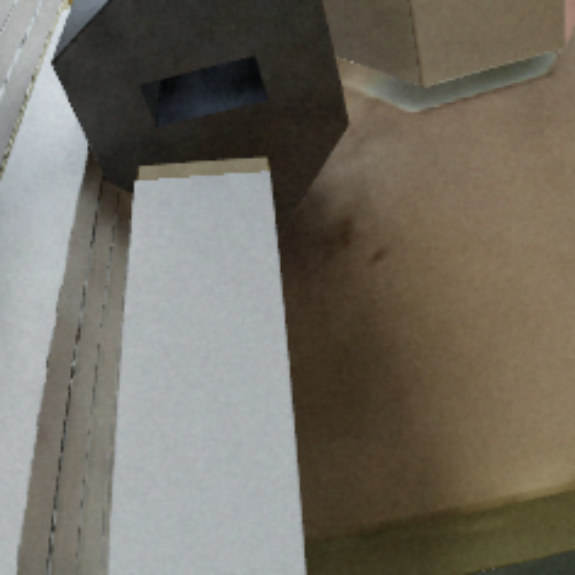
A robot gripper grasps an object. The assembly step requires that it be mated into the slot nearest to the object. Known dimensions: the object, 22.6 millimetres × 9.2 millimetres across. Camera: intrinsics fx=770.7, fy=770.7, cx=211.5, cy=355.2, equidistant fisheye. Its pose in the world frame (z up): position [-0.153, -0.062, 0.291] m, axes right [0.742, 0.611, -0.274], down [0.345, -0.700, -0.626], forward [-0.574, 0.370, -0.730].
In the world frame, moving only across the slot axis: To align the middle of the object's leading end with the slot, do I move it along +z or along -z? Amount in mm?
0.2 mm +z
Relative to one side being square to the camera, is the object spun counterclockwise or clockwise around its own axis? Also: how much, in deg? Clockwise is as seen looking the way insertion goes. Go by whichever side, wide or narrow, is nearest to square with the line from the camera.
4.6° counterclockwise
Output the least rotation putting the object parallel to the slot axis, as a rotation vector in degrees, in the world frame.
[-3, -3, 1]
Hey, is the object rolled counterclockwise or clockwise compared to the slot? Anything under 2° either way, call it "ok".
clockwise
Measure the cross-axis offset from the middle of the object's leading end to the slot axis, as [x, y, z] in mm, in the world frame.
[0.0, 0.0, 0.2]
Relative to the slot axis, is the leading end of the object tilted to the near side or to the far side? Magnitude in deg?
4.0° to the near side
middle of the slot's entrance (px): [204, 92]
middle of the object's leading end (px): [204, 171]
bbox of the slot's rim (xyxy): [139, 55, 268, 127]
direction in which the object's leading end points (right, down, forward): [-0.01, -0.80, 0.60]
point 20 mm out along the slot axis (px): [203, 145]
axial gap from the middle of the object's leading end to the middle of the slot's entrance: 27.6 mm
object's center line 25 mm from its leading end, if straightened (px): [203, 267]
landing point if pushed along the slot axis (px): [204, 93]
